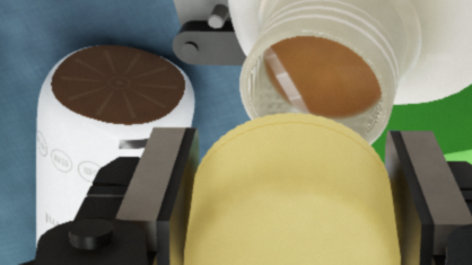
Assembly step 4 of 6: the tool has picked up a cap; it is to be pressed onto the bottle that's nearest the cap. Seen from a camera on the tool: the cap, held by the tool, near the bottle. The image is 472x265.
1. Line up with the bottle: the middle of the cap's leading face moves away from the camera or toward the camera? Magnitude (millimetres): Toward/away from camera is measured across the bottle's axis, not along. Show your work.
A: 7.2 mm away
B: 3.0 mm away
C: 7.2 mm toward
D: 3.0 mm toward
Leading end at [291, 197], bottle at [314, 96]
Gap along the axis ≈ 17.4 mm
Pushed straight on, it lands at [314, 132]
Its miss has a component of 34.4 px away from the camera
Scale that way ≈ 4.8 px/mm
Offset = 34.4 / 4.8 = 7.2 mm
=> C
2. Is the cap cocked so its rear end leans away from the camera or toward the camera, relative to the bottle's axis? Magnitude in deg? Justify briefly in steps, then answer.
Leading end at [291, 197]
10 mm back along its center line: [291, 237]
If it were straight, that would be at [276, 241]
The difference has a component of 7.1 px toward the camera
At about 5.05 px/mm, that's 7.1 / 5.05 = 1.4 mm
Its rear end leans asin(1.4 / 10) = 8° that way, so its leading end points away from the camera
=> toward, 8°
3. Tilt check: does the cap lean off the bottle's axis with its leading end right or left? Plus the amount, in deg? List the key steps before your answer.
Leading end at [291, 197]
10 mm back along its center line: [291, 237]
If it were straight, that would be at [276, 241]
The difference has a component of 13.5 px right
At about 6.88 px/mm, that's 13.5 / 6.88 = 2.0 mm
Its rear end leans asin(2.0 / 10) = 12° that way, so its leading end points left
=> left, 12°
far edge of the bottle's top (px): [293, 153]
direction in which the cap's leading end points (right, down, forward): [0.00, -0.42, 0.91]
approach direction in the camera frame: [0.23, -0.48, 0.84]
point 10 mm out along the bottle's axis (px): [301, 130]
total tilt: 14°
